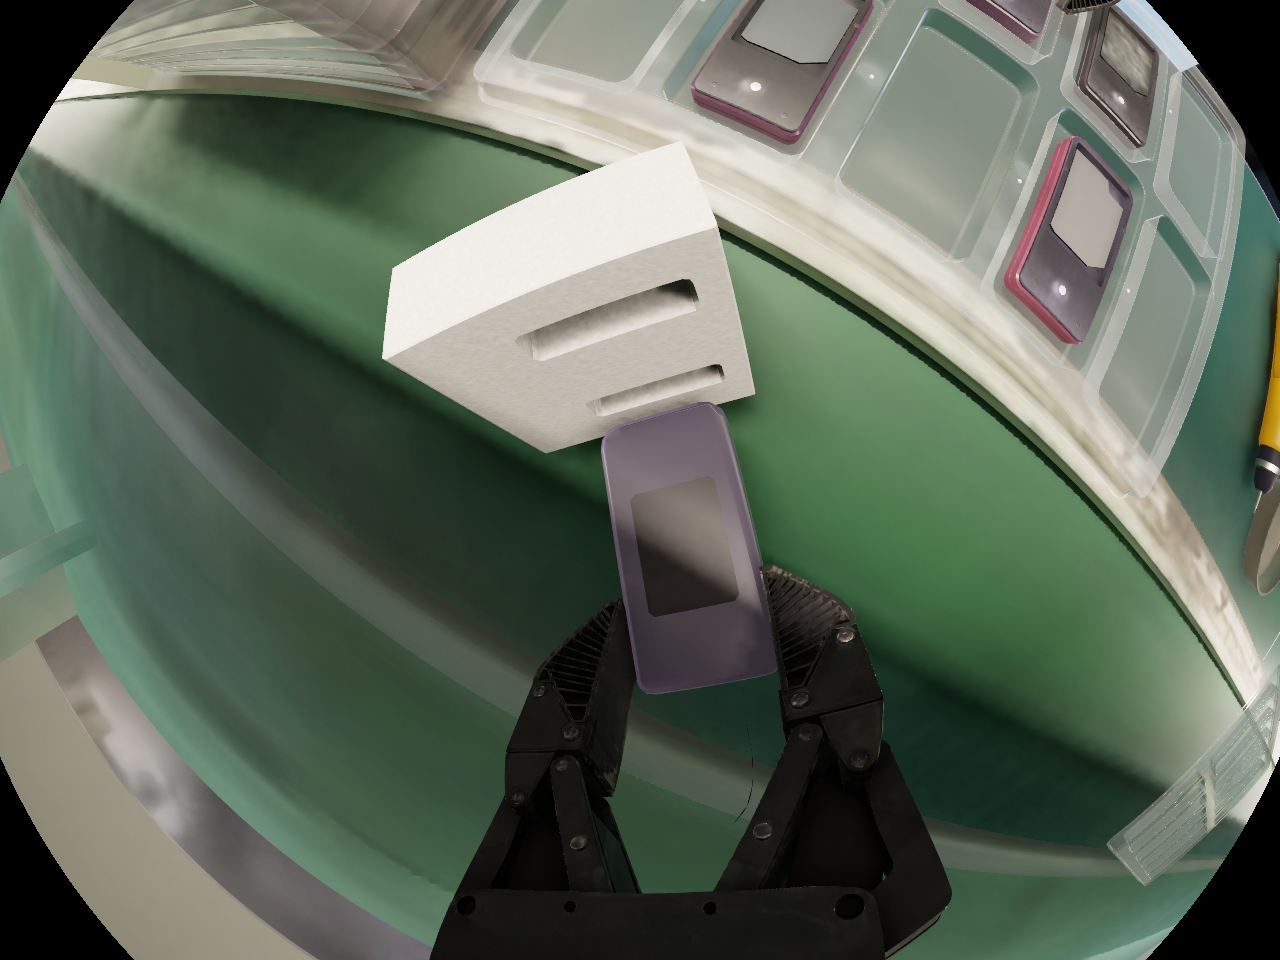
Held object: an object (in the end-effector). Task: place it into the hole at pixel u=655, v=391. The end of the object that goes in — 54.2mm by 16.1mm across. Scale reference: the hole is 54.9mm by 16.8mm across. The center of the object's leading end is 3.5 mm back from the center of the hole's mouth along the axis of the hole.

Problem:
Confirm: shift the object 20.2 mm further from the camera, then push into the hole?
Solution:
No. That move goes the wrong way. Swing the object's rear end 4° further from the camera, pivoting on its leading end. Move the object 20.2 mm nearer to the camera. Then push it straight in.
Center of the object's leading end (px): (661,419)
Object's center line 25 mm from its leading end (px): (672,473)
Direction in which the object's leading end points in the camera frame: [-0.16, -0.93, 0.34]
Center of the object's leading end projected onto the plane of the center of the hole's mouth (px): (659,411)
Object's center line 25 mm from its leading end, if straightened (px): (672,474)
